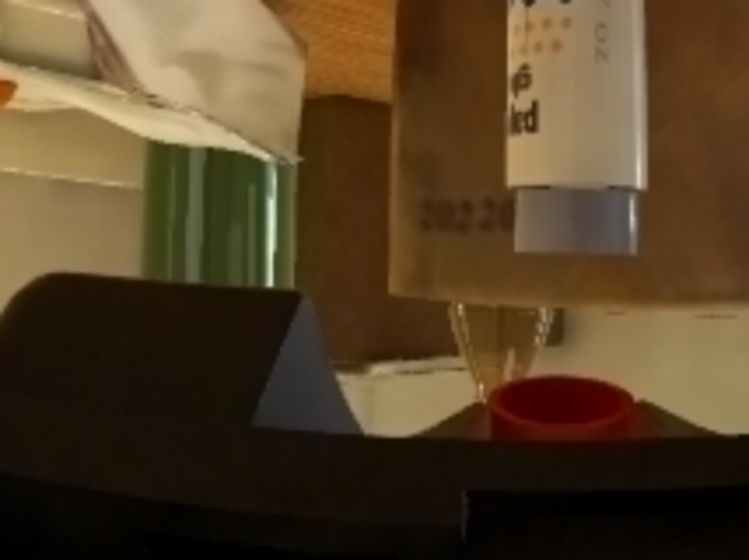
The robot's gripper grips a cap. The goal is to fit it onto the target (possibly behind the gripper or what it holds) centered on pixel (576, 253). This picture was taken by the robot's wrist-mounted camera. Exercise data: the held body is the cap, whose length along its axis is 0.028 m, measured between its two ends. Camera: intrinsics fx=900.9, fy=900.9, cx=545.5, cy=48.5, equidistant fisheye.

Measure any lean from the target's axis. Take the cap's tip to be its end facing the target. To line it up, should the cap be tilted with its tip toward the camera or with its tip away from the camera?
Tilt it 12° with its tip away from the camera.

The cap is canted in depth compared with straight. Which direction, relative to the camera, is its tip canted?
Toward the camera

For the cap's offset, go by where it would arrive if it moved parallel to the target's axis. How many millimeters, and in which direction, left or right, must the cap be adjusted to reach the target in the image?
2 mm, right

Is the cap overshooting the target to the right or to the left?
left

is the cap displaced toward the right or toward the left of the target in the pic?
toward the left
